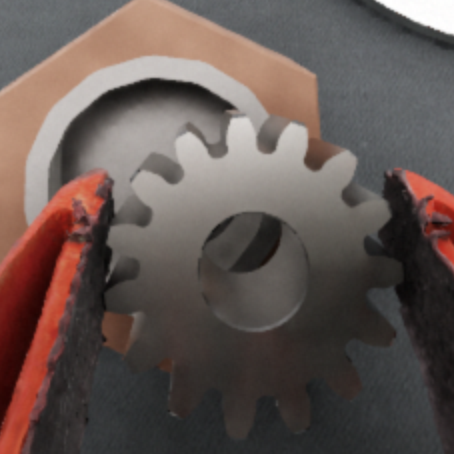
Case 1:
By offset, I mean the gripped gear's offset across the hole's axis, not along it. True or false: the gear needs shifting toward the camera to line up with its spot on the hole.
True

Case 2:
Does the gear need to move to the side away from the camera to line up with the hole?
No

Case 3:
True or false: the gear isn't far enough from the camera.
False

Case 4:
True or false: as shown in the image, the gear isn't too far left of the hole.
True

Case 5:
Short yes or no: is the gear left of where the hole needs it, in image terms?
No

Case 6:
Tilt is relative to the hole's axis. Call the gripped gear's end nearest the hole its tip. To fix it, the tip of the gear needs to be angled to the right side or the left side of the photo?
It needs to be angled to the left side.

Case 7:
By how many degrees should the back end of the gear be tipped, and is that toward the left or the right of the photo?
2°, toward the right.

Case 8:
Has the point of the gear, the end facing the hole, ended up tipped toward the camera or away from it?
Away from it

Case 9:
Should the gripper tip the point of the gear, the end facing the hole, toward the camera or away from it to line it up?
Toward the camera
